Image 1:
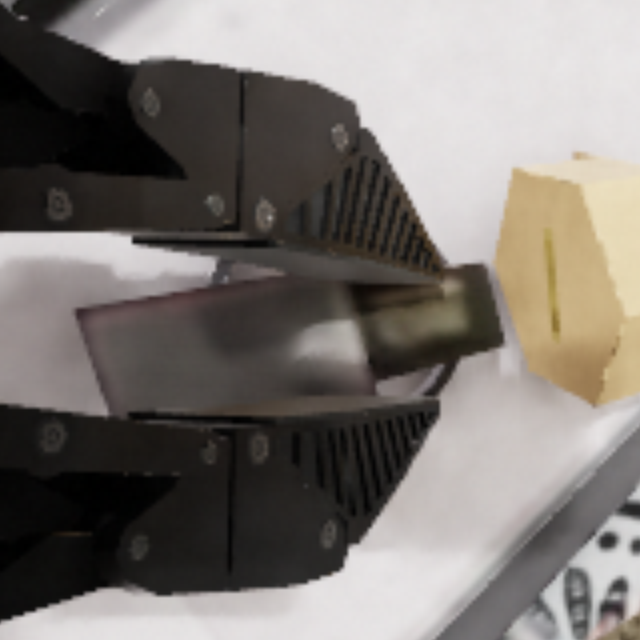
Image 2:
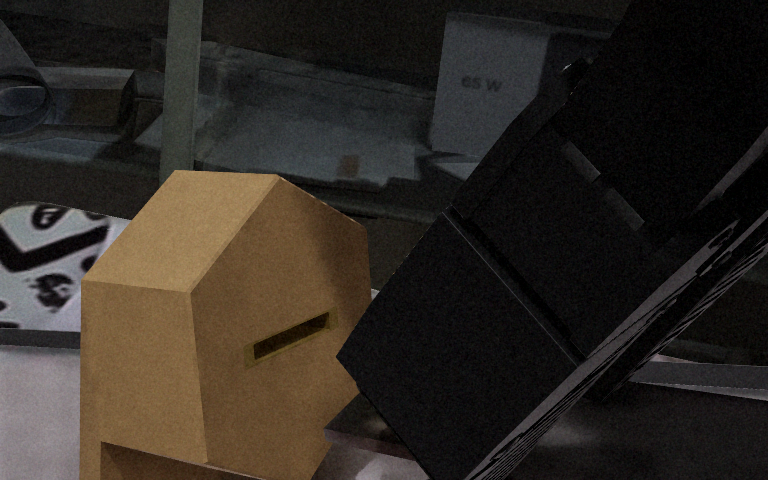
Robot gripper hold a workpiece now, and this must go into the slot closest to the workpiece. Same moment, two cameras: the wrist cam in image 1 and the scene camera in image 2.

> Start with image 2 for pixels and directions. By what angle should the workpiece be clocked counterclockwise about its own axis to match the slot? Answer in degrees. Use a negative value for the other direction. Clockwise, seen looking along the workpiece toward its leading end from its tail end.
-11
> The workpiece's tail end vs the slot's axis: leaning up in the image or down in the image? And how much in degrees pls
up, 1°
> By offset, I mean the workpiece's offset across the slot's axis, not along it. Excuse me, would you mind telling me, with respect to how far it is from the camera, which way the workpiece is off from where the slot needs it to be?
Too far from the camera
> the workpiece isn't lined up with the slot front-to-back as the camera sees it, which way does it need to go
forward, toward the camera
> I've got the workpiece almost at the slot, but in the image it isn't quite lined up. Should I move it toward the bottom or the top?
top
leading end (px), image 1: (496, 303)
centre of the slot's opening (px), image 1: (552, 287)
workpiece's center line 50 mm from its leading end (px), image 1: (292, 349)
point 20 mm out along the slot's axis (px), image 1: (478, 303)
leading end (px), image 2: (351, 404)
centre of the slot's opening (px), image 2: (293, 336)
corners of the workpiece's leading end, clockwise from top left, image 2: (317, 427), (380, 371), (383, 383), (320, 440)
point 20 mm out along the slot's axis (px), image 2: (378, 348)
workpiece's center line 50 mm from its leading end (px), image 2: (585, 441)
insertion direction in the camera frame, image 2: [-0.83, -0.06, 0.56]
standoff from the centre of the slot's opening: 8.3 mm
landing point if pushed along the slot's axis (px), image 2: (317, 399)
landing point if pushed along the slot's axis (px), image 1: (524, 297)
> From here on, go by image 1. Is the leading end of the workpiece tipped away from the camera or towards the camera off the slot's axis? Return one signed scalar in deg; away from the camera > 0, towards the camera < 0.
0
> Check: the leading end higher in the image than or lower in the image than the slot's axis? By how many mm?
lower, 1.0 mm
